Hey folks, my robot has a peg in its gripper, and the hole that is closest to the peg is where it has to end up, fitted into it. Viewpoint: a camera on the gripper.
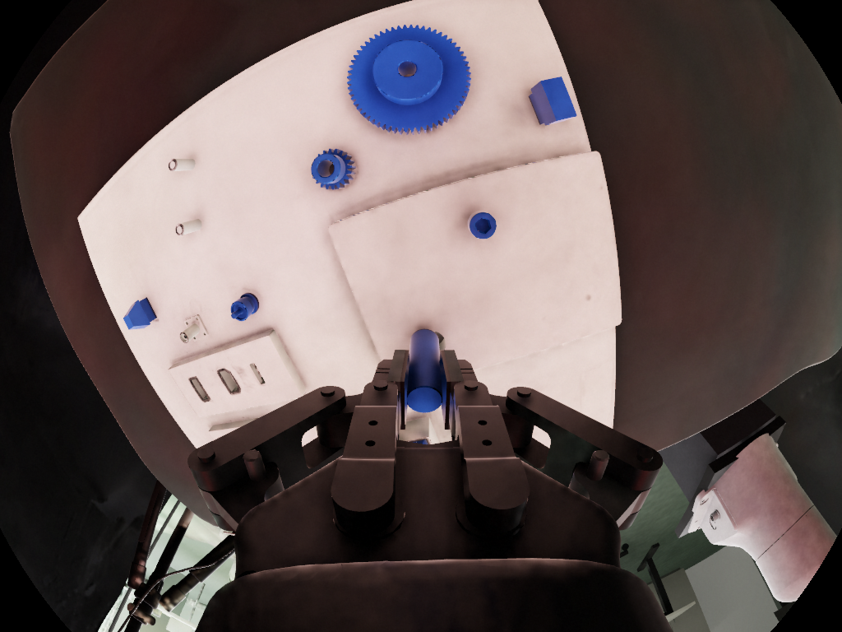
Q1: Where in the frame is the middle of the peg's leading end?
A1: [424, 340]

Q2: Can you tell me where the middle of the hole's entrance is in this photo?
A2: [430, 344]

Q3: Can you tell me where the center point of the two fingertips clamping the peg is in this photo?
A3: [424, 374]

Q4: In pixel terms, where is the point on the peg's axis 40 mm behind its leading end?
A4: [424, 386]

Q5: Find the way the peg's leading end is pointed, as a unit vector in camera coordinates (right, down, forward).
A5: [0.01, -0.46, 0.89]

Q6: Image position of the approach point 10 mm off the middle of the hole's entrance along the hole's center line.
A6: [431, 353]

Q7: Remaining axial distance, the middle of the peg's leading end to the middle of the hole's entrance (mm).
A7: 2.3 mm

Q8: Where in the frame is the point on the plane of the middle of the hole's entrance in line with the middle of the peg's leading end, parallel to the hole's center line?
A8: [424, 338]

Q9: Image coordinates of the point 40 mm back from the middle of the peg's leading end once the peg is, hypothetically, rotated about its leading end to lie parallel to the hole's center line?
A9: [423, 381]

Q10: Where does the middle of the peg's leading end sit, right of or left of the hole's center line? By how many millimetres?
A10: Left, 3.6 mm

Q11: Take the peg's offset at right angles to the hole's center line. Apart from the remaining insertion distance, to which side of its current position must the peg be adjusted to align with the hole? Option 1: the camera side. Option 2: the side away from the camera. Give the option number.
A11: 2

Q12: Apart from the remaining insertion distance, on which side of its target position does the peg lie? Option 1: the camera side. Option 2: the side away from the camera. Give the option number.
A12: 1

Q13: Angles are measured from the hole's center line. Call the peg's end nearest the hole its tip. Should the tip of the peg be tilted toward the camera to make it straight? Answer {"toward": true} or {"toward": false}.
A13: {"toward": false}

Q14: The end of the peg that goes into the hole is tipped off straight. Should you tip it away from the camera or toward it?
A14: away

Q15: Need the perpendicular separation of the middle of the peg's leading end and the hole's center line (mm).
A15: 5.1 mm
